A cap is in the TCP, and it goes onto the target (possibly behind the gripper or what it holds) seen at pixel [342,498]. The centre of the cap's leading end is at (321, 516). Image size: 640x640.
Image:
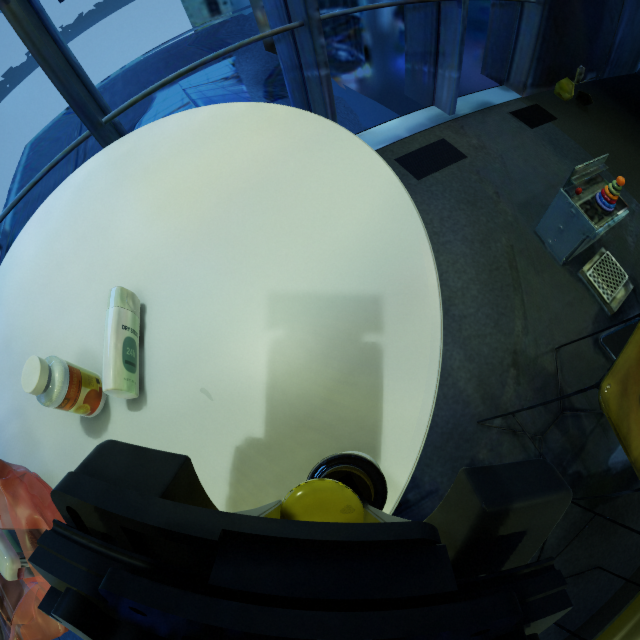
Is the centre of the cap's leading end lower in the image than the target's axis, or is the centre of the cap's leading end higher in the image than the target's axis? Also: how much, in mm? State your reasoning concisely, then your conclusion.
Leading end at (321, 516), target at (342, 498)
Gap along the axis ≈ 11.0 mm
Pushed straight on, it lands at (324, 512)
Its miss has a component of 13.6 px toward the bottom of the picture
Scale that way ≈ 1.79 px/mm
Offset = 13.6 / 1.79 = 7.6 mm
=> lower, 7.6 mm
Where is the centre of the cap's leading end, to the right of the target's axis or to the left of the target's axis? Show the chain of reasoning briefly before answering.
Leading end at (321, 516), target at (342, 498)
Gap along the axis ≈ 11.0 mm
Pushed straight on, it lands at (324, 512)
Its miss has a component of 17.1 px left
Scale that way ≈ 1.91 px/mm
Offset = 17.1 / 1.91 = 9.0 mm
=> left
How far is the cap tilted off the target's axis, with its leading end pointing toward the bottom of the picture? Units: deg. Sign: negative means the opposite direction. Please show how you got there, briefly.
Leading end at (321, 516)
10 mm back along its center line: (321, 520)
If it were straight, that would be at (318, 520)
The difference has a component of 0.2 px toward the top of the picture
At about 1.99 px/mm, that's 0.2 / 1.99 = 0.1 mm
Its back end leans asin(0.1 / 10) = 1° that way, so its leading end points toward the bottom of the picture
=> +1
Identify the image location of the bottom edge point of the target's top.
(342, 527)
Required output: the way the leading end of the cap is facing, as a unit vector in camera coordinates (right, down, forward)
[0.01, 0.40, 0.92]
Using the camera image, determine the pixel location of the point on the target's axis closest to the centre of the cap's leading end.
(340, 502)
